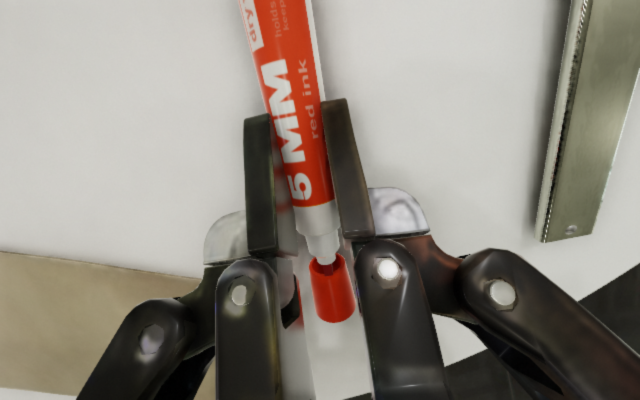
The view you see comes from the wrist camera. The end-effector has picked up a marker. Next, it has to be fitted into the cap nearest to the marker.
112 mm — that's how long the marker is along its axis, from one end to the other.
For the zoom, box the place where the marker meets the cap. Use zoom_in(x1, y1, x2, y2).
zoom_in(280, 180, 430, 330)
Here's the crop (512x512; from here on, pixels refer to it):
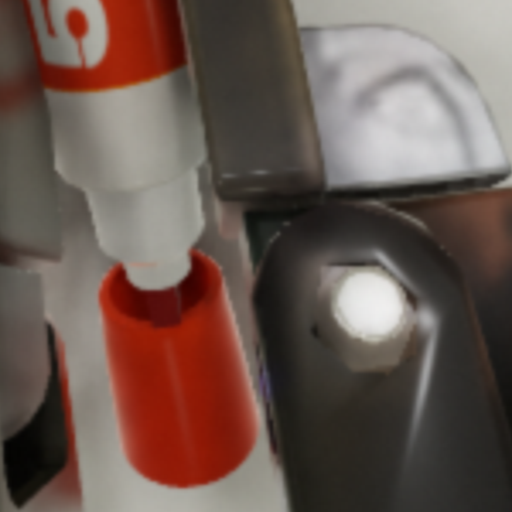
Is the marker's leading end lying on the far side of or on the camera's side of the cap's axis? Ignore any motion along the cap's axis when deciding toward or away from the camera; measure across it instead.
Camera's side
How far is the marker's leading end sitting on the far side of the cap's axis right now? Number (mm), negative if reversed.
-6.4
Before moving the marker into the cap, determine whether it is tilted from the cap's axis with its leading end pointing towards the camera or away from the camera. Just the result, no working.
Towards
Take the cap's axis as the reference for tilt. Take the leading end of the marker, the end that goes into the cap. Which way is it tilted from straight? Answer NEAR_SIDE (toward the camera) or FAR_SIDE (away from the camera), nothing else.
NEAR_SIDE
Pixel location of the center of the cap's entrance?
[159, 283]
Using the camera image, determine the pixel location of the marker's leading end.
[167, 318]
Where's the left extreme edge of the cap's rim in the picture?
[108, 294]
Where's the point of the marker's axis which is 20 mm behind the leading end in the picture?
[135, 158]
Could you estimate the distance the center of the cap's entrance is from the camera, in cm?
9.7 cm
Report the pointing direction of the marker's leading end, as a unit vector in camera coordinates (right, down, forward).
[0.18, 0.92, 0.36]
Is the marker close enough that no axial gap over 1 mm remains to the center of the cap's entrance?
Yes
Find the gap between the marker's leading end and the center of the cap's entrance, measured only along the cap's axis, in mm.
0.4
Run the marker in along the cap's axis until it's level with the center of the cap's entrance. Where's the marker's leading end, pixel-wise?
[167, 320]
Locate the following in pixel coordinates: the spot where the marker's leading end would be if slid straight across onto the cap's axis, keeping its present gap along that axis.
[158, 281]
